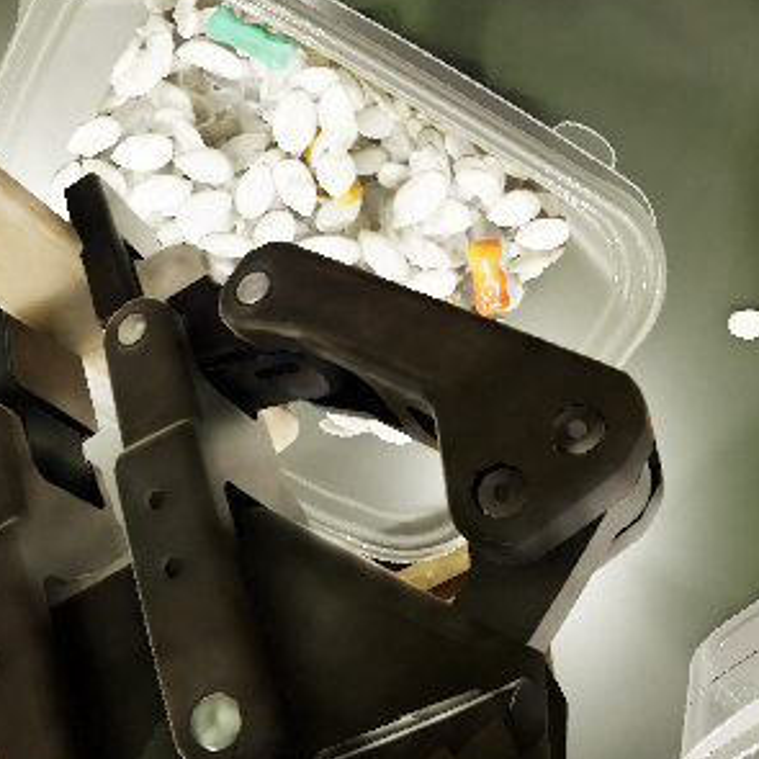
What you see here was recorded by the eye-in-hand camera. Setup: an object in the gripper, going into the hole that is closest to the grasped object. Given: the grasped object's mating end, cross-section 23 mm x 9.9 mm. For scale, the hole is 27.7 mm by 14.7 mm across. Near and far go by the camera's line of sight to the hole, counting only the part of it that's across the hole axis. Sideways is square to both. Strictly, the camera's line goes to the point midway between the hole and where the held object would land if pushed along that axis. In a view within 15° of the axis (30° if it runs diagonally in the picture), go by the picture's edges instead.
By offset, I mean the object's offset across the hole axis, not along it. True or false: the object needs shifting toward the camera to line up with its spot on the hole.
True
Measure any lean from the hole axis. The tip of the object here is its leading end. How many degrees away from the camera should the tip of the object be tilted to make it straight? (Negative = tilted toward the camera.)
-23°
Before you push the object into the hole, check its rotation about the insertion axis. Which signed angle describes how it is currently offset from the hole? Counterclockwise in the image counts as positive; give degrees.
+12°
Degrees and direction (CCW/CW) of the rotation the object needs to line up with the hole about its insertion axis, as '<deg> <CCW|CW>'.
12 CW
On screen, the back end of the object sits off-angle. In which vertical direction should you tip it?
Up
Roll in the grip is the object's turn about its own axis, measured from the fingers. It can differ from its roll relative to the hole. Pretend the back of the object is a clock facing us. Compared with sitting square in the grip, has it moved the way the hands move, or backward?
It has moved backward, 7°.
